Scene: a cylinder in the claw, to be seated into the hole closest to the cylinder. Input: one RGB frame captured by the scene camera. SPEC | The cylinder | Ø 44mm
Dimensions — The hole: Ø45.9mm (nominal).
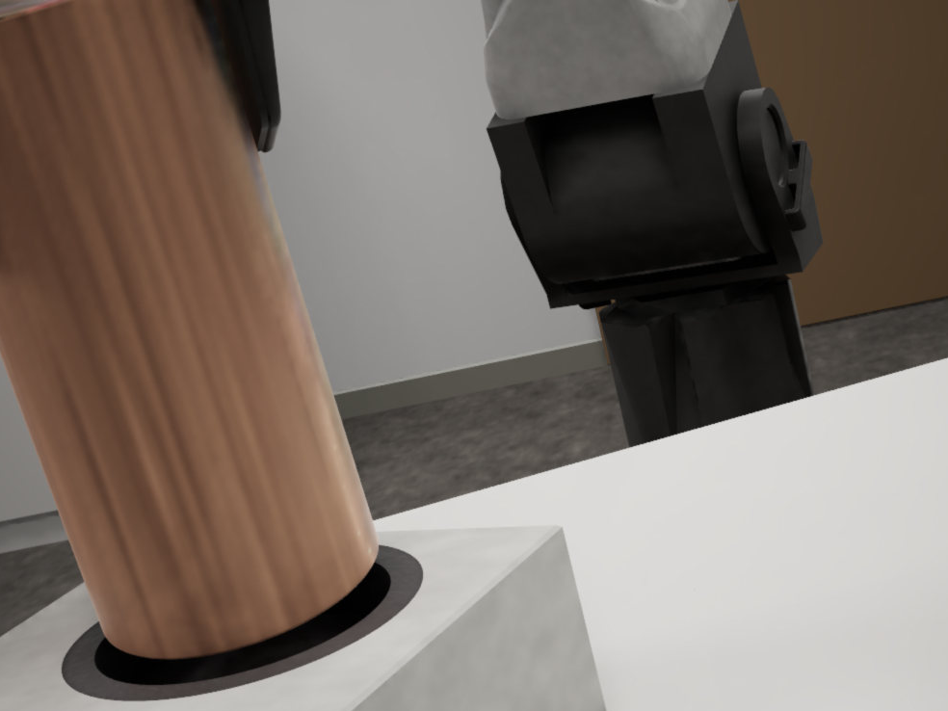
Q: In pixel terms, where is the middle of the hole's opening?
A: (243, 616)
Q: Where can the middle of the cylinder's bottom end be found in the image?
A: (241, 582)
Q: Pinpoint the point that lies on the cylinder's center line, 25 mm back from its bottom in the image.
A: (191, 437)
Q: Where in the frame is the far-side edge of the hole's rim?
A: (230, 571)
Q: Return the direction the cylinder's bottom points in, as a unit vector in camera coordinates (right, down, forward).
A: [0.25, 0.90, 0.36]
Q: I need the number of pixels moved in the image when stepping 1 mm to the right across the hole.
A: 6.7
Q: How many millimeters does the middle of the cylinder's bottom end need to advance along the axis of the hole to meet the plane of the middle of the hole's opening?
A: 3.4 mm
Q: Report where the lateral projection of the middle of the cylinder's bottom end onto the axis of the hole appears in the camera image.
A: (237, 595)
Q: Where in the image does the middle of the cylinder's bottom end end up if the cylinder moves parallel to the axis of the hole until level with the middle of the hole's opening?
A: (246, 602)
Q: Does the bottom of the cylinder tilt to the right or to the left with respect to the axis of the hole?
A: Right
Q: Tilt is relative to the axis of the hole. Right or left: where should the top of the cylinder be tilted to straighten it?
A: right
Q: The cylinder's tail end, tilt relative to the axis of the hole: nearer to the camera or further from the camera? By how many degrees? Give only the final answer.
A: Nearer, 7°
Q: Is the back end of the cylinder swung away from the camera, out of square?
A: No
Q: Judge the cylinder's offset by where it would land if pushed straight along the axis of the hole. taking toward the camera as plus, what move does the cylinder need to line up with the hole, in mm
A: +5.7 mm
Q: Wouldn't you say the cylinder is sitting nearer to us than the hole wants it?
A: No
